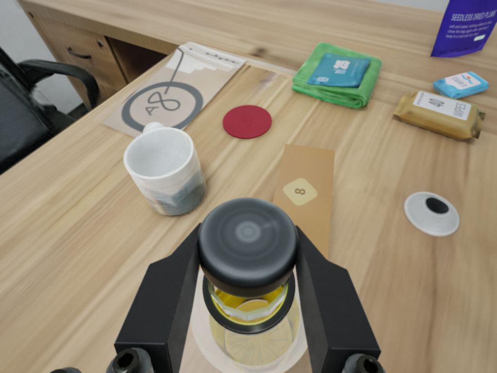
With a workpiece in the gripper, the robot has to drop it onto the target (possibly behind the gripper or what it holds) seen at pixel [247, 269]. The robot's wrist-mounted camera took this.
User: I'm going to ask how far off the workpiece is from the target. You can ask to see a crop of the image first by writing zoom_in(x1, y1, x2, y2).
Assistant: zoom_in(160, 170, 350, 360)
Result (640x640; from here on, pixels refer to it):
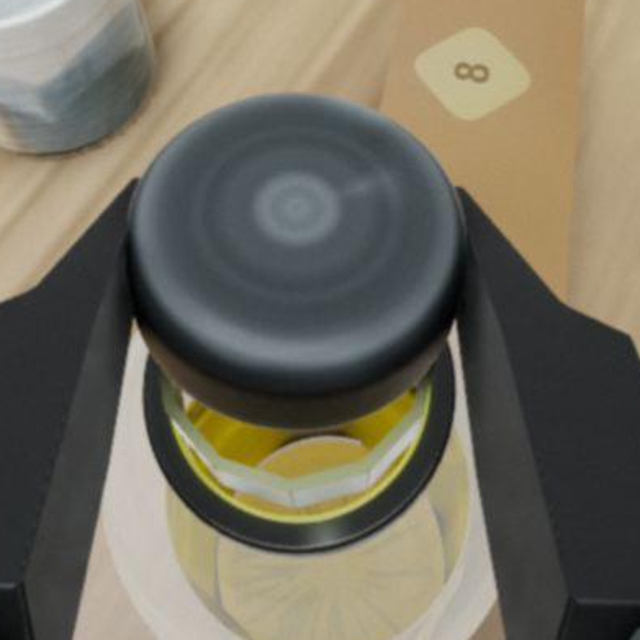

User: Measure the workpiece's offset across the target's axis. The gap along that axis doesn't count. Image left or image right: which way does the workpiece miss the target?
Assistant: Image right
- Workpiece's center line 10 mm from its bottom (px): (296, 224)
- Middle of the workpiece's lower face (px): (294, 268)

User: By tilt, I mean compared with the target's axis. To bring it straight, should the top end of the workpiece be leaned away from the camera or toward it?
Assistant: Lean it 7 degrees toward the camera.
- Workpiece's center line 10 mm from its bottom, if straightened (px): (290, 234)
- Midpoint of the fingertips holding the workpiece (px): (297, 193)

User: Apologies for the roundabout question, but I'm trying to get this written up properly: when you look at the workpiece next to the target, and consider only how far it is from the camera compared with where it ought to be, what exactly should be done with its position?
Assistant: Move it closer to the camera

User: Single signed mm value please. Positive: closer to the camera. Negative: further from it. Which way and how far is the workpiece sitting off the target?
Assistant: -8
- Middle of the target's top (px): (296, 336)
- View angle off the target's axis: 19 deg
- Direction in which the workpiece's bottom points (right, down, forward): [-0.02, 0.69, 0.72]
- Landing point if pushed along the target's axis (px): (296, 278)
